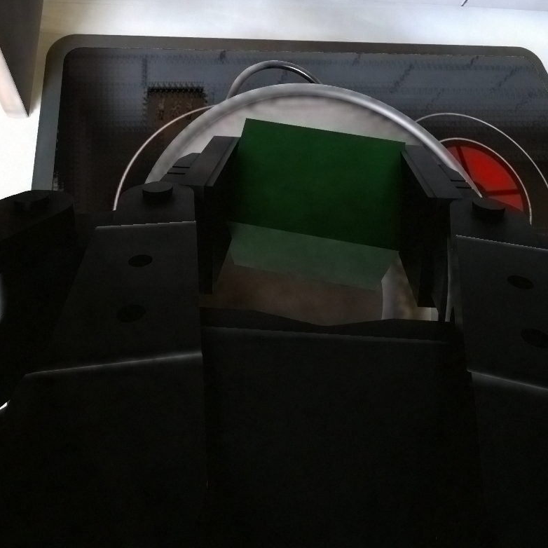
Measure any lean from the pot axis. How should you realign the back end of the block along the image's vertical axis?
Tilt it down

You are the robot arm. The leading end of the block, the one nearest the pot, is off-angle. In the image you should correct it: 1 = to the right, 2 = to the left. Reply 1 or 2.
2

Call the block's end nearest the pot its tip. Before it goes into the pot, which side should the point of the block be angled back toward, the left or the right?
It should be angled back toward the left.

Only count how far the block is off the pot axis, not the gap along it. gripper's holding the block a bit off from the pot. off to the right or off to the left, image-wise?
to the left

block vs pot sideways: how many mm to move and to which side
10 mm, right

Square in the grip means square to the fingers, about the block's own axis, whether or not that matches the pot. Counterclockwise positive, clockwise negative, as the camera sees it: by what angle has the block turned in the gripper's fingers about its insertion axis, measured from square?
-7°

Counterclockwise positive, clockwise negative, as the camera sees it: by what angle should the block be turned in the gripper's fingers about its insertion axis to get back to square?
7°

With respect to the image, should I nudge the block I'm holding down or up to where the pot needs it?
down

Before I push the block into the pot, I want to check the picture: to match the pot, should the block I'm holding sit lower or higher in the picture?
lower

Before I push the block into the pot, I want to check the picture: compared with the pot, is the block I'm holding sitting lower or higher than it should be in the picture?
higher
